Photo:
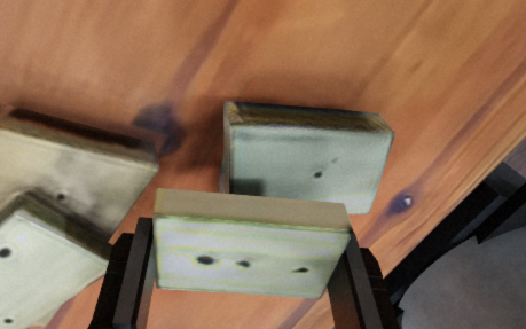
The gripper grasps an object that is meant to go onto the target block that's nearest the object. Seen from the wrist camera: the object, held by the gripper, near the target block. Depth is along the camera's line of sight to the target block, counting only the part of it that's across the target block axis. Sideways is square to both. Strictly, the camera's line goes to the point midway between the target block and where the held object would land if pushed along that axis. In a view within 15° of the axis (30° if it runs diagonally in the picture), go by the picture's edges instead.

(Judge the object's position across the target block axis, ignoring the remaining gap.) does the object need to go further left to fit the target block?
no
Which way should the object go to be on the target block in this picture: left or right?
right
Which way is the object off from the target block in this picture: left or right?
left
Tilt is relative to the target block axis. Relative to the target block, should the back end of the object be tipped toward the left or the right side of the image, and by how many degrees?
Toward the right side, 15 degrees
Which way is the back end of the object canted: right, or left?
It's canted left.
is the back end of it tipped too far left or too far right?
left
